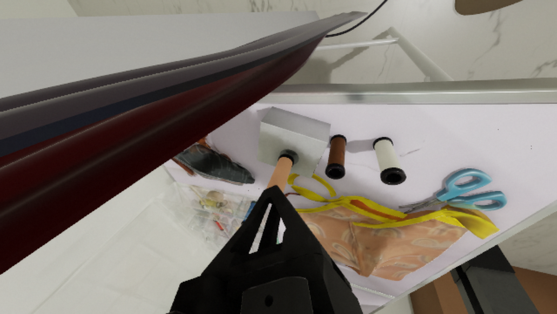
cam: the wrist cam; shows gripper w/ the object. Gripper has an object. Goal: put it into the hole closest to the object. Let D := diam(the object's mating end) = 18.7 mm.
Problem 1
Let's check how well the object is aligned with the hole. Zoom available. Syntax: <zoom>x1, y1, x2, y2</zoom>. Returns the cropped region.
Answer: <zoom>240, 120, 340, 220</zoom>
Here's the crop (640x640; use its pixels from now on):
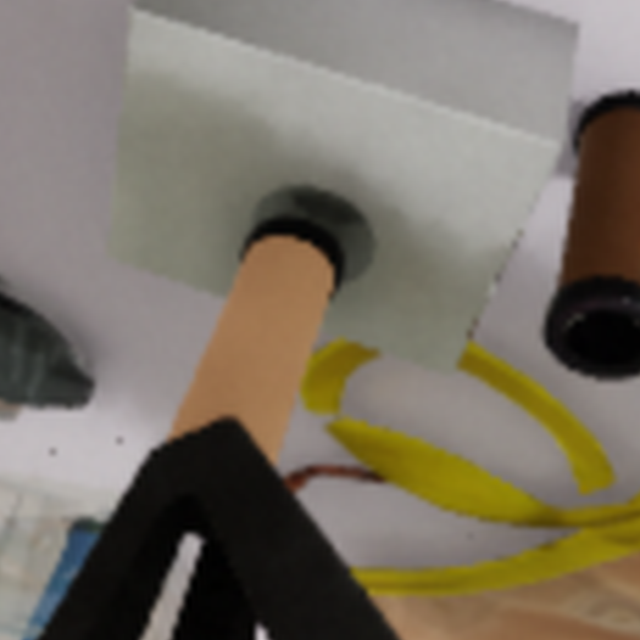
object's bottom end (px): [296, 254]
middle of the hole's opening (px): [311, 238]
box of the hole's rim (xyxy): [249, 186, 375, 286]
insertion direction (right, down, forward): [0.29, -0.64, 0.71]
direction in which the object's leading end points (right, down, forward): [0.28, -0.64, 0.71]
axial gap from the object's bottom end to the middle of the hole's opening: 0.4 mm
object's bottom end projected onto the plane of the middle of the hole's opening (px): [296, 252]
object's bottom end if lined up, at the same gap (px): [311, 239]
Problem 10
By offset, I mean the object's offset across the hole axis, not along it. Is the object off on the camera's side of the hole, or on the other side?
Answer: the other side
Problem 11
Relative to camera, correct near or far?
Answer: Near
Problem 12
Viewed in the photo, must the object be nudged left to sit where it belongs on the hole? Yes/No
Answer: No
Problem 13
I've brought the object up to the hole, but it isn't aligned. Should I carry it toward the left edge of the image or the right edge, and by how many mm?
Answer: The right edge, 1.6 mm
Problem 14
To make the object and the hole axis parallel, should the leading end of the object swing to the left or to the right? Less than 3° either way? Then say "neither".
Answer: neither
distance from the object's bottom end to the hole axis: 4.9 mm
